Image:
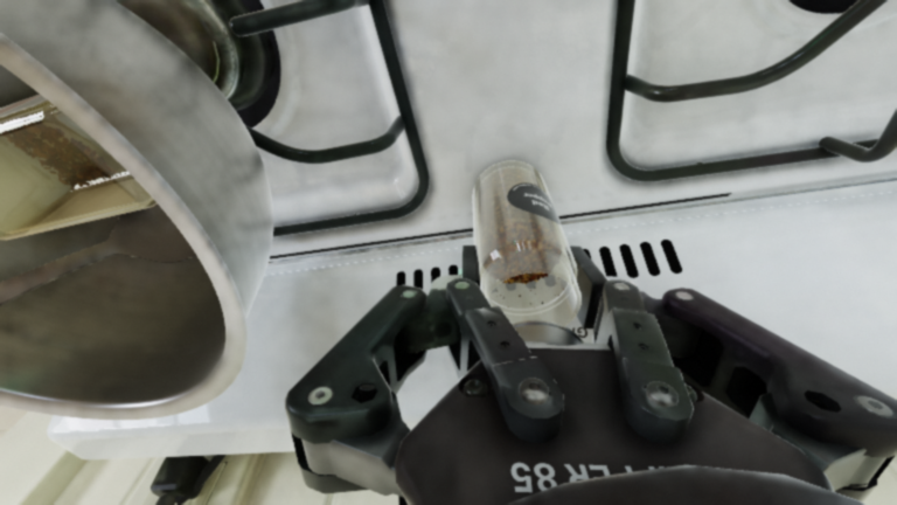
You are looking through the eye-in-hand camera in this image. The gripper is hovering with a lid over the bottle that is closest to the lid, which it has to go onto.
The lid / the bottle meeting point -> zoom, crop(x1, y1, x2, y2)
crop(430, 230, 650, 450)
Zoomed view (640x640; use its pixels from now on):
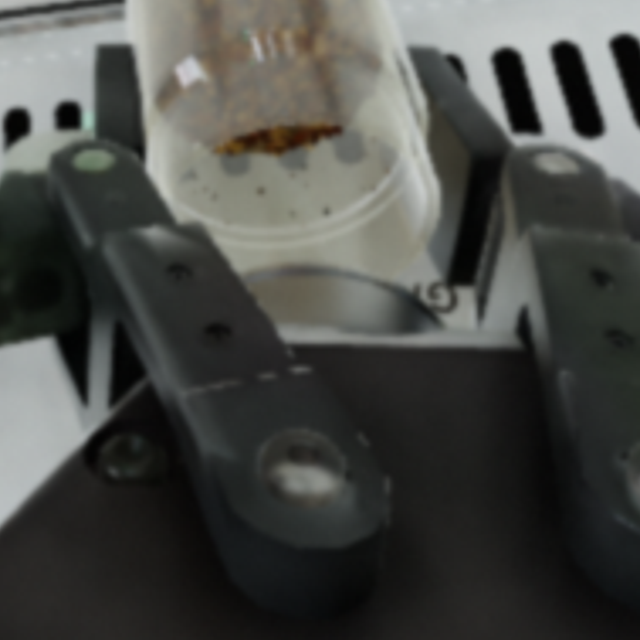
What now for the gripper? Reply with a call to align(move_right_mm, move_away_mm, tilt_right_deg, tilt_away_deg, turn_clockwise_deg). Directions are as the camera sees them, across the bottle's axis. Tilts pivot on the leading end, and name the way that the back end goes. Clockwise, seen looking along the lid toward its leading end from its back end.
align(4.2, -19.9, -4, 14, 0)
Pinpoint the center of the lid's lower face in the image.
(293, 399)
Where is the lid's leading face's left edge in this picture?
(129, 425)
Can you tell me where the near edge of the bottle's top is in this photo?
(275, 115)
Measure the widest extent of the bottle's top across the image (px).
295 px
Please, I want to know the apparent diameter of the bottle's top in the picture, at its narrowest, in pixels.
198 px
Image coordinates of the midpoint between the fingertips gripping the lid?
(258, 96)
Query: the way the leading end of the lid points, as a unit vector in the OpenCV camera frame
[0.03, -0.40, 0.92]
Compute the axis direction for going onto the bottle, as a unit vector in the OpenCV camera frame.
[0.04, -0.62, 0.78]
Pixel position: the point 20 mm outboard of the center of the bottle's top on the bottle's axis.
(316, 345)
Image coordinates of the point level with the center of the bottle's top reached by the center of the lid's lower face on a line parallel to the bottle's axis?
(279, 317)
